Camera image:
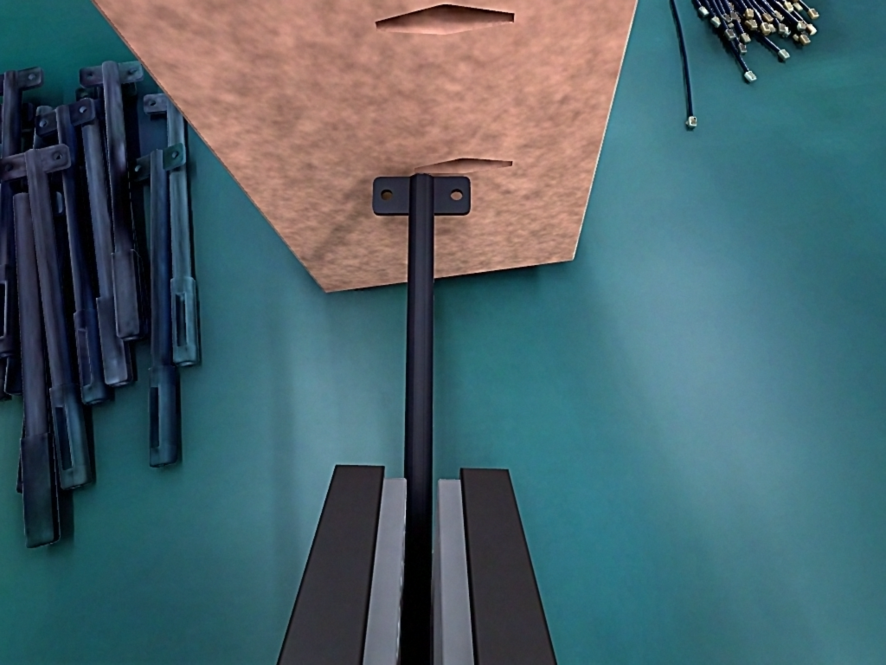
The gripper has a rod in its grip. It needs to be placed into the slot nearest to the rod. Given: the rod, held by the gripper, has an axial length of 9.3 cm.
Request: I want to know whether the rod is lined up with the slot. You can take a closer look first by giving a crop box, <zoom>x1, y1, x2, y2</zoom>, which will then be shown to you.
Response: <zoom>210, 20, 720, 530</zoom>
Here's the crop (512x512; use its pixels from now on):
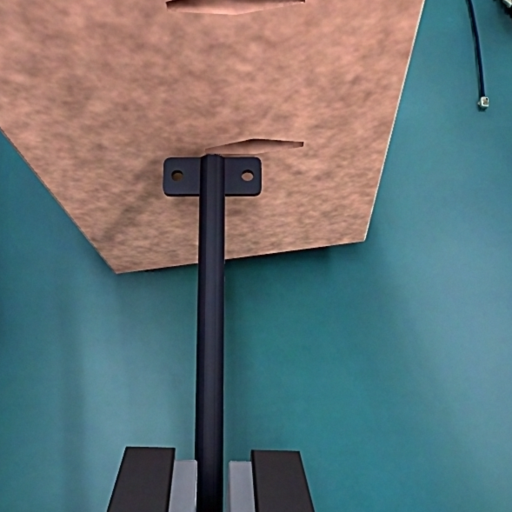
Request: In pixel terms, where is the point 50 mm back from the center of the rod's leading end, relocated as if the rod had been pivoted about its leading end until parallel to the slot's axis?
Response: (235, 430)
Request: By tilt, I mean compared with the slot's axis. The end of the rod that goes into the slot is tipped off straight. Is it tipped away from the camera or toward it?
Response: toward
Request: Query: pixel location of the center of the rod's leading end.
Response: (212, 157)
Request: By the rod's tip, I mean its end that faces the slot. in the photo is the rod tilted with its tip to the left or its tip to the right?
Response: right
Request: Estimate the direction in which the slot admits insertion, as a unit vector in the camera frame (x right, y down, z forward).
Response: [-0.08, -0.93, 0.36]
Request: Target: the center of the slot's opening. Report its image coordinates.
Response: (254, 146)
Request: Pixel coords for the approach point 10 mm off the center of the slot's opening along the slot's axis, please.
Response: (259, 190)
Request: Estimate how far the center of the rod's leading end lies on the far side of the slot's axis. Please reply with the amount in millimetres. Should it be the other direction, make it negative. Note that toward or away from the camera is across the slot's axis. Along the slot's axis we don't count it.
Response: -2
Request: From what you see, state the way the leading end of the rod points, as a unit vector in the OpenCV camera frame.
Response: [0.00, -0.98, 0.21]
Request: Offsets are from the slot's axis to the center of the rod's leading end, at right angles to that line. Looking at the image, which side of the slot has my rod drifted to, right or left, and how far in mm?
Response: Left, 8 mm
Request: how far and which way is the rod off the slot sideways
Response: 8 mm left
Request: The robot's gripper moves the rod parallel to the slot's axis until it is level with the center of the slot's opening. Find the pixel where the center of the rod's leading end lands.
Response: (211, 143)
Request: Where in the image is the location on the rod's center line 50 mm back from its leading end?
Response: (209, 434)
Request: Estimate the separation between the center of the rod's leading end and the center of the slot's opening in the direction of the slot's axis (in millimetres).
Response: 3 mm
